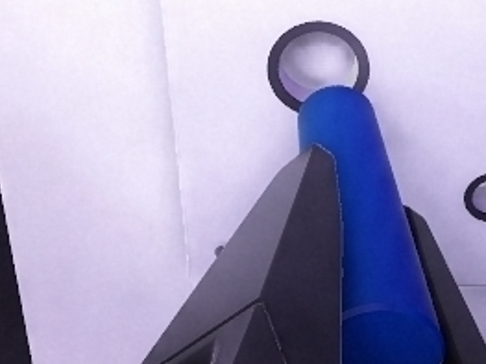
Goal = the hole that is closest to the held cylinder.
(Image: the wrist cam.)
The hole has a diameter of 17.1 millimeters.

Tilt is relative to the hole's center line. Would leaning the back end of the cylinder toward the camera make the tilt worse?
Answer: No
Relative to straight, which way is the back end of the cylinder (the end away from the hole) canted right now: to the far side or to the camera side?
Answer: Far side
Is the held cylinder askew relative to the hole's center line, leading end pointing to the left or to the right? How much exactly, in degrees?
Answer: 3° left
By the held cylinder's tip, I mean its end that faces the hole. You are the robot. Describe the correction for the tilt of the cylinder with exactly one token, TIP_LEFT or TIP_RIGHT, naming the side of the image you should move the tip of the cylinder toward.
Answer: TIP_RIGHT
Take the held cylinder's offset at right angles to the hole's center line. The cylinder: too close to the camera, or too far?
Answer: Too far
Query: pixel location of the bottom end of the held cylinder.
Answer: (336, 118)
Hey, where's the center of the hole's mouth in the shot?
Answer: (318, 69)
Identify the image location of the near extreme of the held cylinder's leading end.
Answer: (334, 84)
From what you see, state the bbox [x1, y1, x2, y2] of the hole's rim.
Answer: [278, 31, 358, 106]
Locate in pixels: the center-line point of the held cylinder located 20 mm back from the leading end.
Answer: (348, 186)
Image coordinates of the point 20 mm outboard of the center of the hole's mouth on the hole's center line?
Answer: (319, 118)
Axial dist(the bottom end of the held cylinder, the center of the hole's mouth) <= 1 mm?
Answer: no
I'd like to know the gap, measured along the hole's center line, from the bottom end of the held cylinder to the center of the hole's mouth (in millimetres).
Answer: 5.2
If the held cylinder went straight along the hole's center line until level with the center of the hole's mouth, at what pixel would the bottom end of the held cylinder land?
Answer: (334, 106)
